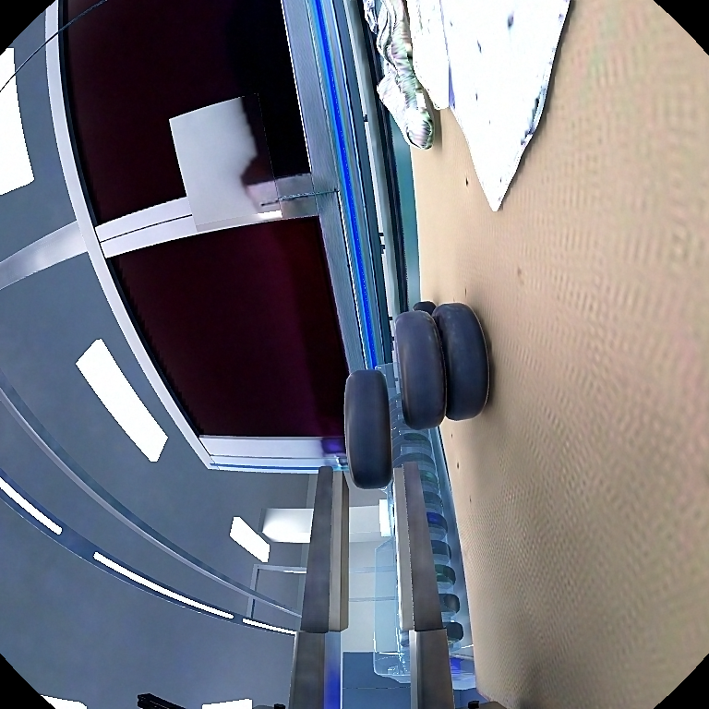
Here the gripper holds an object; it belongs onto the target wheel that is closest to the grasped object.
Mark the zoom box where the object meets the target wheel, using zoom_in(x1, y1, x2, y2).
zoom_in(210, 200, 590, 580)
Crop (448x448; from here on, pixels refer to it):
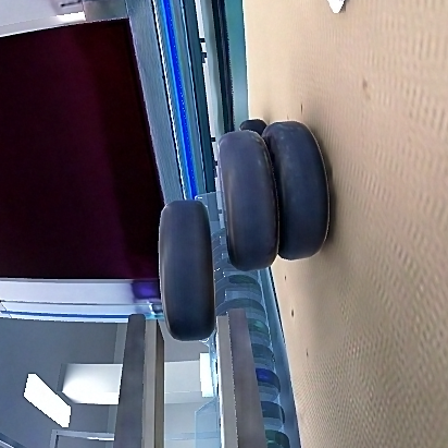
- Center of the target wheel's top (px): (222, 203)
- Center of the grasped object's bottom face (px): (212, 268)
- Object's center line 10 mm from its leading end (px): (179, 270)
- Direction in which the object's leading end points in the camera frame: [1.00, -0.07, -0.06]
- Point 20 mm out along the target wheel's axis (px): (159, 210)
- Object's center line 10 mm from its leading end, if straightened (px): (179, 272)
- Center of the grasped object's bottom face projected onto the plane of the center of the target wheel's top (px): (229, 266)
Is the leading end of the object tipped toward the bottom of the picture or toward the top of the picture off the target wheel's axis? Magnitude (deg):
2.2 degrees down
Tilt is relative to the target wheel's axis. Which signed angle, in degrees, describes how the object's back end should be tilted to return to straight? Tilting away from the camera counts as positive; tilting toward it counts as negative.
+2.3°
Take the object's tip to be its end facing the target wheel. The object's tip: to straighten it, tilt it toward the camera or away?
Toward, by 2.3°.
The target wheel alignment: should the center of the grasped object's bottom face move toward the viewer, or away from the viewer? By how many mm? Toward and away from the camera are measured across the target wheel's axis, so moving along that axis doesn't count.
Can't tell exactly from this view: probably between 3 mm toward and 13 mm away. A closer look or another angle would help.
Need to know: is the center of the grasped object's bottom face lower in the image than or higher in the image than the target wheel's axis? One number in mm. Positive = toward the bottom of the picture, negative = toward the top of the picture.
20
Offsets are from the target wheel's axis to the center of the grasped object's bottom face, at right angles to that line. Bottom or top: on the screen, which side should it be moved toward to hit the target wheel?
top
